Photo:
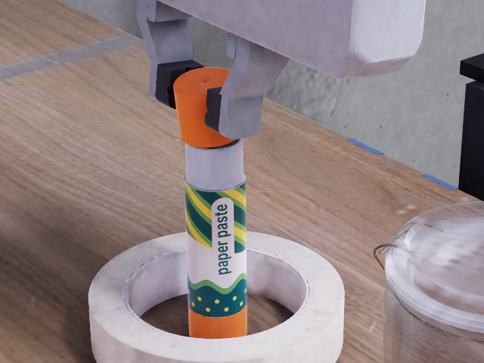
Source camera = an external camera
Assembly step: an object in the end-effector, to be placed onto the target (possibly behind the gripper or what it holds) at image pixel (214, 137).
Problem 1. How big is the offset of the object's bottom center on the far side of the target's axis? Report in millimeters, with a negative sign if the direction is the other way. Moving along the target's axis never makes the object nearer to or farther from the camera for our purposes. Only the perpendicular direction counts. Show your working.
Bottom at (211, 131), target at (214, 137)
Gap along the axis ≈ 2.1 mm
Pushed straight on, it lands at (211, 136)
Its miss has a component of 1.5 px away from the camera
Scale that way ≈ 0.97 px/mm
Offset = 1.5 / 0.97 = 1.5 mm
Answer: +1.5
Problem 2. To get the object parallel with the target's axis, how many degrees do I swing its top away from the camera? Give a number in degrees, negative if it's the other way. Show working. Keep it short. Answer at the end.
If it were straight, the object would be seen about 66° from end-on
It's seen about 61° from end-on
Its top leans 66 - 61 = 5° toward the camera, so its bottom points away from the camera
Answer: +5
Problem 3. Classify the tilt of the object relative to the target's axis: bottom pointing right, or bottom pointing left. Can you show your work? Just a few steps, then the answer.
Bottom at (211, 131)
20 mm back along its center line: (205, 89)
If it were straight, that would be at (210, 87)
The difference has a component of 4.6 px left
At about 2.41 px/mm, that's 4.6 / 2.41 = 1.9 mm
Its top leans asin(1.9 / 20) = 5° that way, so its bottom points right
Answer: right
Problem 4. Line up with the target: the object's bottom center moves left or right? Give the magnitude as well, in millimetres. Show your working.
Bottom at (211, 131), target at (214, 137)
Gap along the axis ≈ 2.1 mm
Pushed straight on, it lands at (211, 136)
Its miss has a component of 2.6 px left
Scale that way ≈ 2.37 px/mm
Offset = 2.6 / 2.37 = 1.1 mm
Answer: 1.1 mm right
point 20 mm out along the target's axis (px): (213, 93)
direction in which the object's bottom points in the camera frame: [0.10, 0.85, 0.52]
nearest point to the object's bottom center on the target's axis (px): (213, 133)
